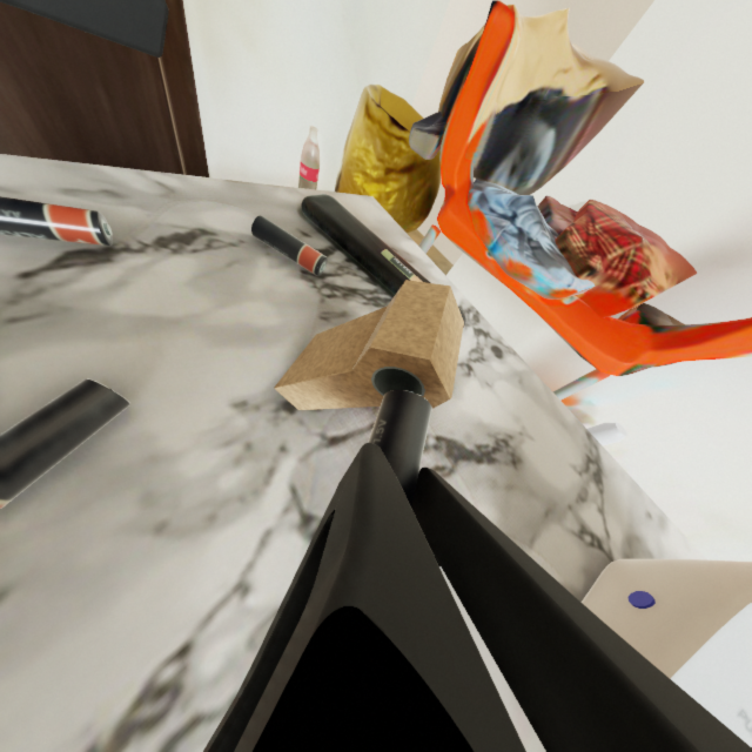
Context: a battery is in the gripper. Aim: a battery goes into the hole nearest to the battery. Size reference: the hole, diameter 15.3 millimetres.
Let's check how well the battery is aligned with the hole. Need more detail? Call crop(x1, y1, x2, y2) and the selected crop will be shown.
crop(340, 330, 490, 480)
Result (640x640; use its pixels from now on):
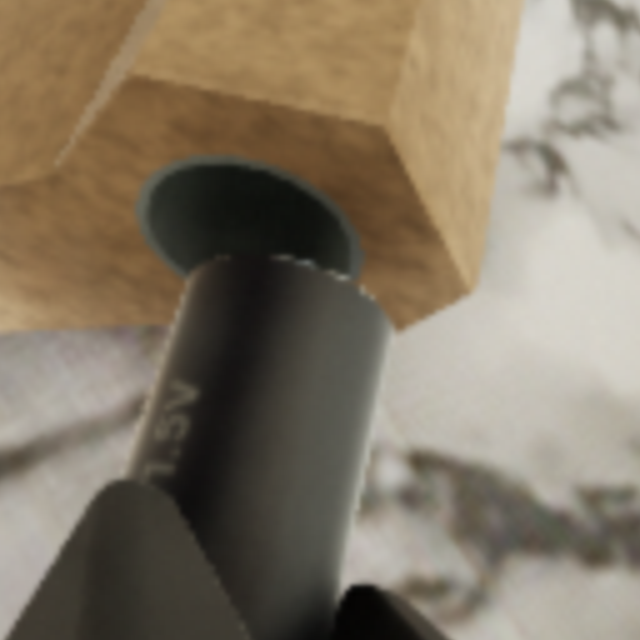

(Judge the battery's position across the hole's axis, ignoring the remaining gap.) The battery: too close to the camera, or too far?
Too close

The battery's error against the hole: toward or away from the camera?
Toward

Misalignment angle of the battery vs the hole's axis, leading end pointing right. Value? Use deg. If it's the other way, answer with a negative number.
-2

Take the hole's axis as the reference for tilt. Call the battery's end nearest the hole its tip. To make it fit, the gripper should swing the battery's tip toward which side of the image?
Right

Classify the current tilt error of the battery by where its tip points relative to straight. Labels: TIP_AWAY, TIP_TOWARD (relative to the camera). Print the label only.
TIP_TOWARD

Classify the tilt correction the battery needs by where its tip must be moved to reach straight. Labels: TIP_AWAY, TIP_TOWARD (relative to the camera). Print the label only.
TIP_AWAY
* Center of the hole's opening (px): (246, 238)
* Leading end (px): (289, 305)
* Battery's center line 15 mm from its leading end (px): (229, 524)
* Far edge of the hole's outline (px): (229, 295)
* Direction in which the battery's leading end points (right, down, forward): [0.31, -0.81, 0.50]
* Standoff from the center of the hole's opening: 5.6 mm
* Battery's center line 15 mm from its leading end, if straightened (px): (226, 510)
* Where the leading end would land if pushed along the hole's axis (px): (309, 242)
